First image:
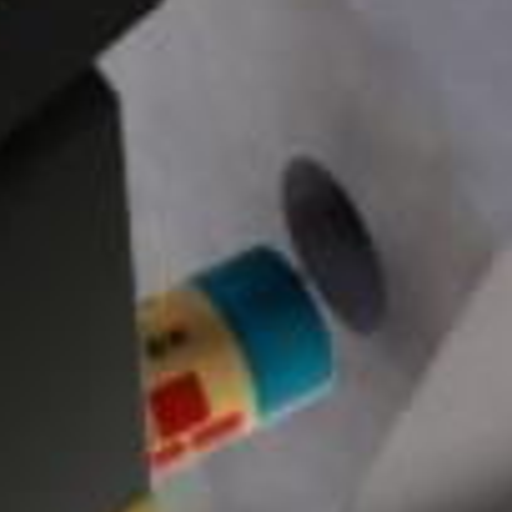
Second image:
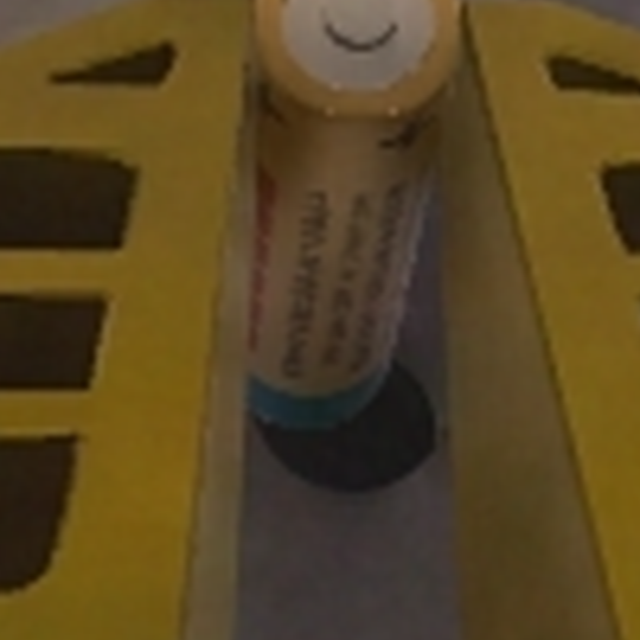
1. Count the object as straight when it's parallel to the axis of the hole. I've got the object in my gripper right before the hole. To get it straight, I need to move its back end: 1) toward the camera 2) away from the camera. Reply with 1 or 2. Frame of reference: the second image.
1
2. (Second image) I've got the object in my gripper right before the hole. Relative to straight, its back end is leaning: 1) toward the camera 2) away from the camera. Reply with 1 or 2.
2
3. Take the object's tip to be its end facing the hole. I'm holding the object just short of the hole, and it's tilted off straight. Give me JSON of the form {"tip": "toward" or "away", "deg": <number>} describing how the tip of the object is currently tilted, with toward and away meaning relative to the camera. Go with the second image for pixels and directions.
{"tip": "toward", "deg": 4}
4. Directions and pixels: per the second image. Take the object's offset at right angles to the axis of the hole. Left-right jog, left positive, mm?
-3.1 mm
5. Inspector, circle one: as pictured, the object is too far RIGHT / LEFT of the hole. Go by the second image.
Left
